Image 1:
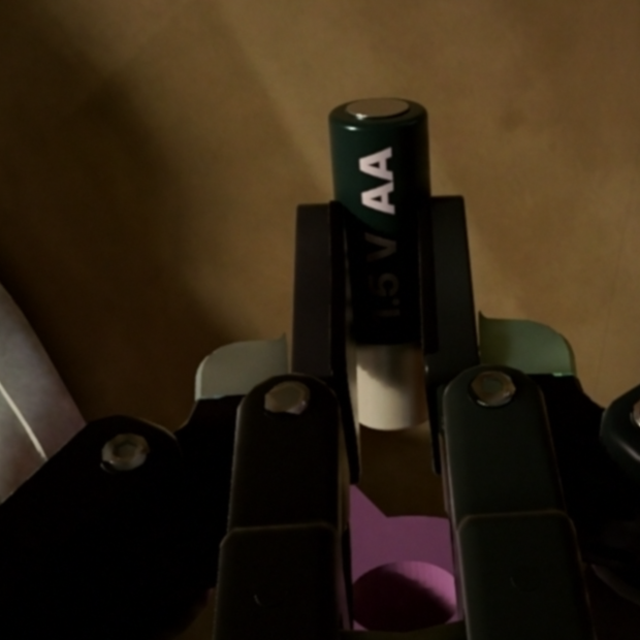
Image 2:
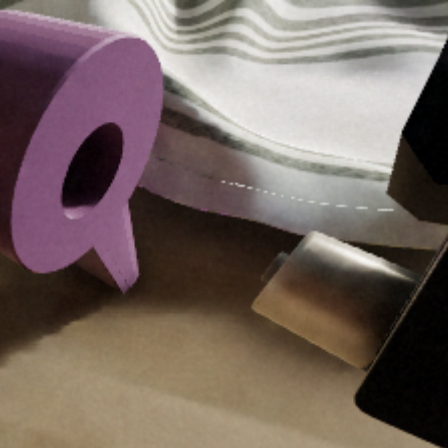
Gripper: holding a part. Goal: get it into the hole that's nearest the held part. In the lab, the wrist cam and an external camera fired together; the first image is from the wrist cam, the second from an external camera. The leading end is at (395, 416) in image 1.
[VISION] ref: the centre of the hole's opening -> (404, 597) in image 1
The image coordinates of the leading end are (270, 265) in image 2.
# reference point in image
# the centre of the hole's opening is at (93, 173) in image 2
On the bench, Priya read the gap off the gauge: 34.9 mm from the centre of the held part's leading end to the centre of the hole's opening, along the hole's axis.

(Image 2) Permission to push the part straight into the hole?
Yes. It's lined up and straight, so slide it straight in.
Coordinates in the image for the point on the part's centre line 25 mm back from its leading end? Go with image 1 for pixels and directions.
(387, 272)
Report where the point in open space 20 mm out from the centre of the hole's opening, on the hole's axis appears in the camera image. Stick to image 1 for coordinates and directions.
(398, 500)
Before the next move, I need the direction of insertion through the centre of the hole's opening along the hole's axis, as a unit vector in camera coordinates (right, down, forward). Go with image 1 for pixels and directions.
[0.02, 0.88, 0.47]
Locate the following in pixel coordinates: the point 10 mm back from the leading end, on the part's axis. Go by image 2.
(342, 301)
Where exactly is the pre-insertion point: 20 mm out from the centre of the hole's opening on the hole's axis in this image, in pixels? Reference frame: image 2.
(186, 215)
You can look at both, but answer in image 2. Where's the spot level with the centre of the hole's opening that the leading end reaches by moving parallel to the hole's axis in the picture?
(91, 182)
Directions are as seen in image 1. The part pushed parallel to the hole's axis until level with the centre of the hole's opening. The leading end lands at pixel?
(405, 589)
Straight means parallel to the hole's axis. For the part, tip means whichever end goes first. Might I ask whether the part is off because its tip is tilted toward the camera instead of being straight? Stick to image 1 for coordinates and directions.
Yes
